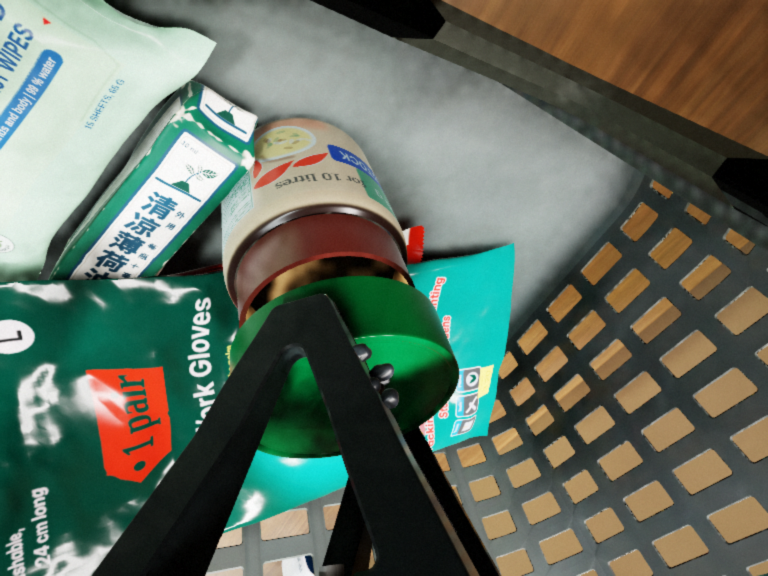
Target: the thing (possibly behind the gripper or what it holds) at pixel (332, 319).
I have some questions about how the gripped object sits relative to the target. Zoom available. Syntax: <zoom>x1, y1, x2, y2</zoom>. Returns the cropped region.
<zoom>160, 130, 470, 440</zoom>
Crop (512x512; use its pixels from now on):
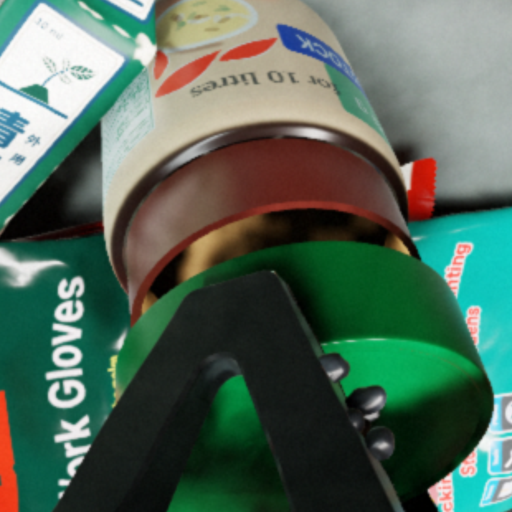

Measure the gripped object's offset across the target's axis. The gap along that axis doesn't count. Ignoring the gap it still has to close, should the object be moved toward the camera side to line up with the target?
Yes

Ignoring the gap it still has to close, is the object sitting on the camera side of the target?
No

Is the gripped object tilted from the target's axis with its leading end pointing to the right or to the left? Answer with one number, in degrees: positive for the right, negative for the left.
1
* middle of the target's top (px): (284, 312)
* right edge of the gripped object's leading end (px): (460, 323)
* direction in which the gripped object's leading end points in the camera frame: [-0.25, -0.71, 0.66]
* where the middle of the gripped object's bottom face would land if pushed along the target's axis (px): (286, 322)
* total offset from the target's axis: 3 mm
